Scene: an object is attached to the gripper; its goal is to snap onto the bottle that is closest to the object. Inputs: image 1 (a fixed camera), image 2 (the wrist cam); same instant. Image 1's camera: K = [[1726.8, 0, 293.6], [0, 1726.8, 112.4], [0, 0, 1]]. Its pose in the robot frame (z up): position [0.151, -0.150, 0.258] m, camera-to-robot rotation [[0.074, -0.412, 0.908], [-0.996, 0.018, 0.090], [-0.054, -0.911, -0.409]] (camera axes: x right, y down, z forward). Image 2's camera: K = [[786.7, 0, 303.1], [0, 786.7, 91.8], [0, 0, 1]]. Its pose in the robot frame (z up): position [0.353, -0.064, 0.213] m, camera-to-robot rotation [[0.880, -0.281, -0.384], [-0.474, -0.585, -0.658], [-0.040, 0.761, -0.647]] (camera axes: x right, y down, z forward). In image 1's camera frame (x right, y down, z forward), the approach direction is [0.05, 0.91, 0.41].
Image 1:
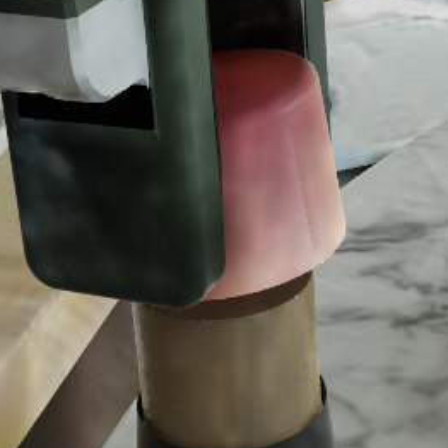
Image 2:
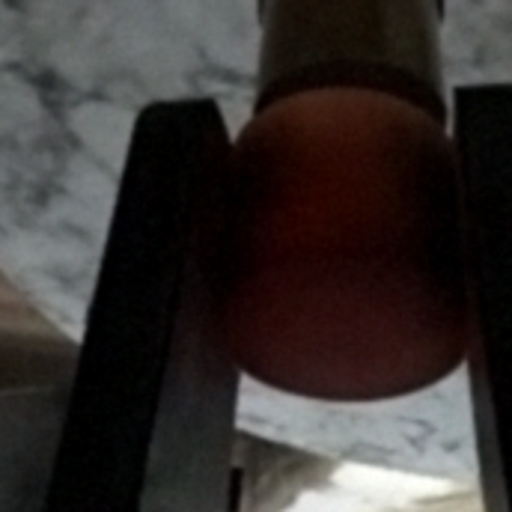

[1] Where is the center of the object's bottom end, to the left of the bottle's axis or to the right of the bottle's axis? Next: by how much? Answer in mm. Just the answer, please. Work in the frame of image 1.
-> Right, 2 mm
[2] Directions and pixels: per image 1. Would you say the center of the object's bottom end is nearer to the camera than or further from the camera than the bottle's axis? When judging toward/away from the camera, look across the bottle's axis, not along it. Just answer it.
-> Nearer
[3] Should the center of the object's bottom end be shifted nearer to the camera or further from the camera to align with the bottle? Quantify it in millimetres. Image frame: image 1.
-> Further, 2 mm
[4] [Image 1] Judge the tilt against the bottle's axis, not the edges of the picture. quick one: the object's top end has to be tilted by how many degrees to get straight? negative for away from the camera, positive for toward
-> +4°
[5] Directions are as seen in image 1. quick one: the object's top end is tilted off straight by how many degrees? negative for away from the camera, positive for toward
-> -4°
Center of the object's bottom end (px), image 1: (238, 247)
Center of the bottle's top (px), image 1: (221, 272)
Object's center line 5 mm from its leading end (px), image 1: (228, 207)
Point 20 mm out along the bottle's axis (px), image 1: (208, 113)
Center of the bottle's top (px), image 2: (349, 126)
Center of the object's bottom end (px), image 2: (343, 175)
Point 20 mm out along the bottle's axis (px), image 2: (349, 299)
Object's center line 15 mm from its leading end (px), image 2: (337, 293)
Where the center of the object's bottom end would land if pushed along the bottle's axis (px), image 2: (343, 143)
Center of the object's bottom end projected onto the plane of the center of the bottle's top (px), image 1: (240, 280)
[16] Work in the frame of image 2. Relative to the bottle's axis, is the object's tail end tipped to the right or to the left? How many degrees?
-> Left, 1°
